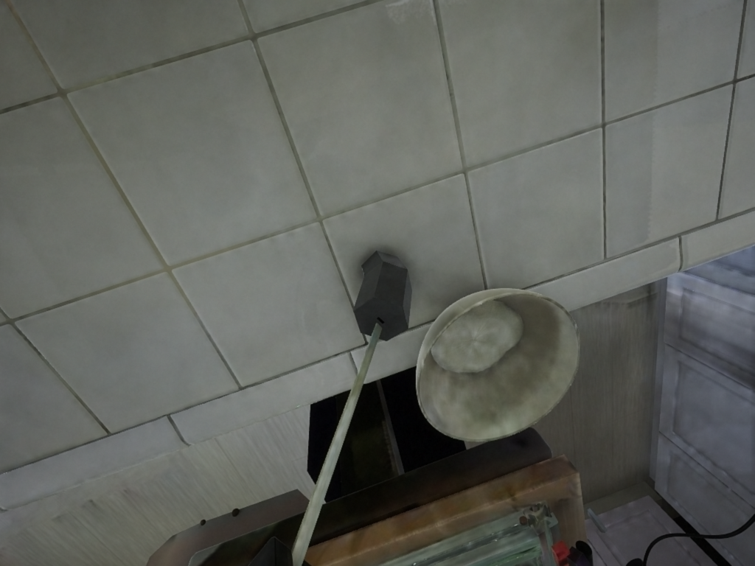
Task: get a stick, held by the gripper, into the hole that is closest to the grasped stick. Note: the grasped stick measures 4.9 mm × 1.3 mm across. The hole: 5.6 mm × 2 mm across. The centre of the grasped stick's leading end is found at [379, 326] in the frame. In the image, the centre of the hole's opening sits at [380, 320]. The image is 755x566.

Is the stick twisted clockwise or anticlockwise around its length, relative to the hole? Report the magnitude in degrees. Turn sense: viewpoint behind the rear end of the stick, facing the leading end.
Can't tell exactly from this view: somewhere between 24° clockwise and 15° anticlockwise. A closer look or another angle would help.
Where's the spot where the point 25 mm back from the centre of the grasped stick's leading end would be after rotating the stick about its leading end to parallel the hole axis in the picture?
[372, 356]
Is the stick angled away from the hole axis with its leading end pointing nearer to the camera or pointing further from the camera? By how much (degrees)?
4° further
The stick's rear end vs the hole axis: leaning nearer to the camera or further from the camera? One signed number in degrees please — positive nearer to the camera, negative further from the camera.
4
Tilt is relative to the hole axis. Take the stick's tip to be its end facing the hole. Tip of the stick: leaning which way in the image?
Right
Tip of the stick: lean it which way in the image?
Left
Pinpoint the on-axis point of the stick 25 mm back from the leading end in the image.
[369, 352]
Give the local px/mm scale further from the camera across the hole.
1.2
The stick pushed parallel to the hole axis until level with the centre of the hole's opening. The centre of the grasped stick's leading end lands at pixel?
[379, 322]
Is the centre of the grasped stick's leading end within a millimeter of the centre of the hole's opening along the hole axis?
no
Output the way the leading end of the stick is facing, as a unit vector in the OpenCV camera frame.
[0.21, -0.48, 0.85]
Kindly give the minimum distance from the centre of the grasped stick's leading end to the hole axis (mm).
1.8
